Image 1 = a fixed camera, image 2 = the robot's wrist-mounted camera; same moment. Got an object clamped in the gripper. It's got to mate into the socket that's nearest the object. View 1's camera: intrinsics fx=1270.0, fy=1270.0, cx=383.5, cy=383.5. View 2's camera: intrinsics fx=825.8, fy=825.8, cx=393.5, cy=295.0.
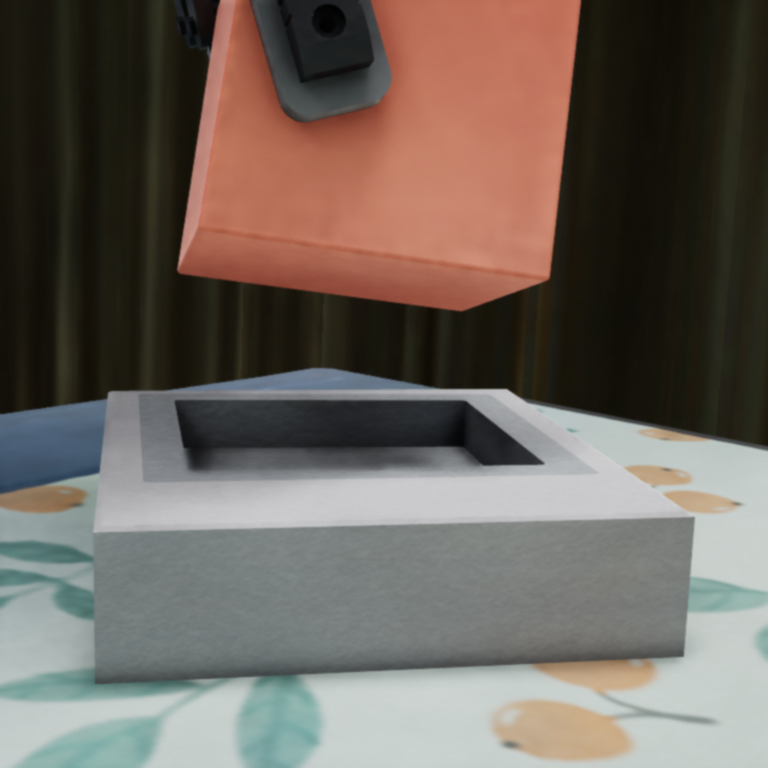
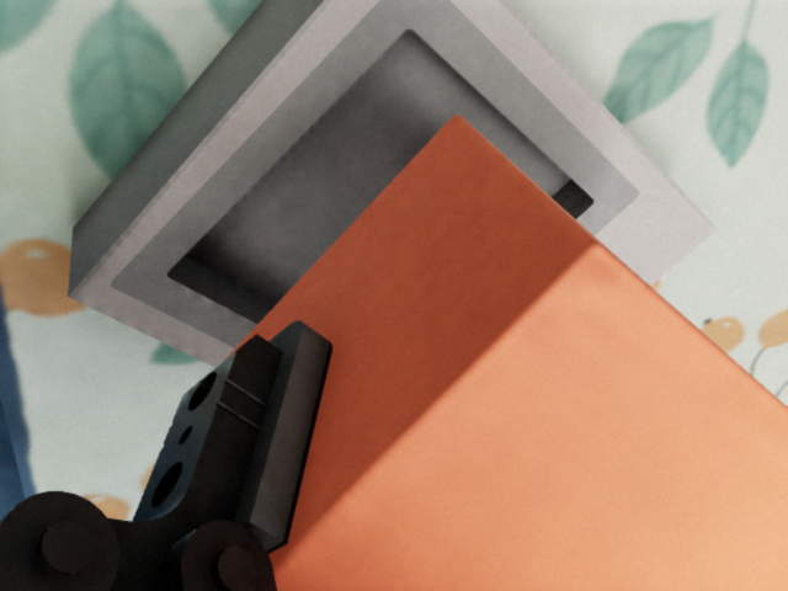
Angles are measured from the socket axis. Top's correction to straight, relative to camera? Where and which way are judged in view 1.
14.3° toward the camera.
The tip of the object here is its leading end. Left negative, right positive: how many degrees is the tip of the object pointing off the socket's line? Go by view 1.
-4.9°
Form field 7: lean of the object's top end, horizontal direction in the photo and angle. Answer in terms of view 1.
Right, 4.9°
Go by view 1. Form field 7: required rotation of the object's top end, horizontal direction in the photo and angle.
Left, 4.9°
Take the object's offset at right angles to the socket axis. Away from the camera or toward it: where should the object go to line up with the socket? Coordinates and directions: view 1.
Away from it
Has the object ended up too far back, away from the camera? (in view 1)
No
